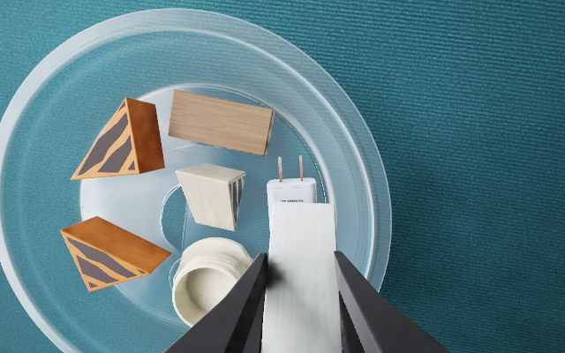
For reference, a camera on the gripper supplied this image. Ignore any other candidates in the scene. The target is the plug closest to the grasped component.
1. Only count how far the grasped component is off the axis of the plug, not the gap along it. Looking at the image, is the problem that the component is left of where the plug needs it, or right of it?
It's right of it.

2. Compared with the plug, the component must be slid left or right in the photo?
Left

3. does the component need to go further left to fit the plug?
yes

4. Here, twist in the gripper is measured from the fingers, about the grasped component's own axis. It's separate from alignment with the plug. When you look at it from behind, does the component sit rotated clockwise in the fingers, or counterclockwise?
clockwise

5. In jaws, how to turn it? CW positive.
-5.0°

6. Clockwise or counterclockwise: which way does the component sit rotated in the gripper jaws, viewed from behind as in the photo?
Clockwise

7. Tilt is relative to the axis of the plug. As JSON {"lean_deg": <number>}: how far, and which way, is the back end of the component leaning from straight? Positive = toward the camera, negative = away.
{"lean_deg": -3.9}

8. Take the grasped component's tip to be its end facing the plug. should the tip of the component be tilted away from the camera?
yes

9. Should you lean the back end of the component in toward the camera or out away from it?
toward

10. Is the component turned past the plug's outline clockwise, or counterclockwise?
clockwise

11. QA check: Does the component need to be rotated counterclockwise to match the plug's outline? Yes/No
Yes

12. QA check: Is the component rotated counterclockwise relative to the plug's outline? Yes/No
No

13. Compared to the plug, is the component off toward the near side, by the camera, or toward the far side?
Toward the far side, 2.0 mm.

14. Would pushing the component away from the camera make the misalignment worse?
Yes
